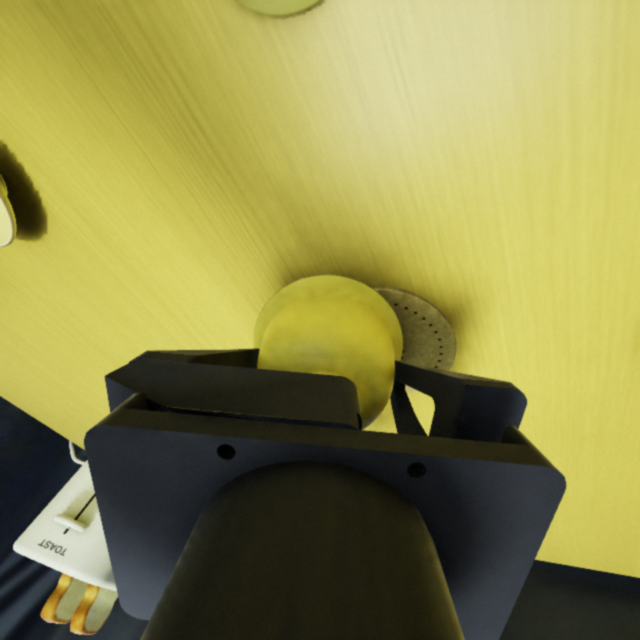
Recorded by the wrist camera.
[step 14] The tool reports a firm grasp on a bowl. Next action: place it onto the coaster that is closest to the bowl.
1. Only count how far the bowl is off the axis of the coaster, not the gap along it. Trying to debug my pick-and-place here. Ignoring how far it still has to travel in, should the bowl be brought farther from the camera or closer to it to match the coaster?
Farther
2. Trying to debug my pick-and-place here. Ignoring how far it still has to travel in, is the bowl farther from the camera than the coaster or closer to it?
Closer
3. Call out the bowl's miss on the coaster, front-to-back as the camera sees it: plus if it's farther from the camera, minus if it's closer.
-9 mm
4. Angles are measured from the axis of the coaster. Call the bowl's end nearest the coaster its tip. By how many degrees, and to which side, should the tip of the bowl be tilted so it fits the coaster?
10° to the right
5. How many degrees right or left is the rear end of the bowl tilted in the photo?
10° right.
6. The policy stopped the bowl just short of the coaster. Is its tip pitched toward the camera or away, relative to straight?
Its tip is pitched away from the camera.
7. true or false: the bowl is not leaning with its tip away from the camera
false
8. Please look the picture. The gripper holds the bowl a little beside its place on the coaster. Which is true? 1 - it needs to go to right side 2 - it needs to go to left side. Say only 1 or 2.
1
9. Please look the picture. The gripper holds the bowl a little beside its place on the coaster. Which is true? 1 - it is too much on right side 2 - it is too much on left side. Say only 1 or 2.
2
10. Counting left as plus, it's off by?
32 mm
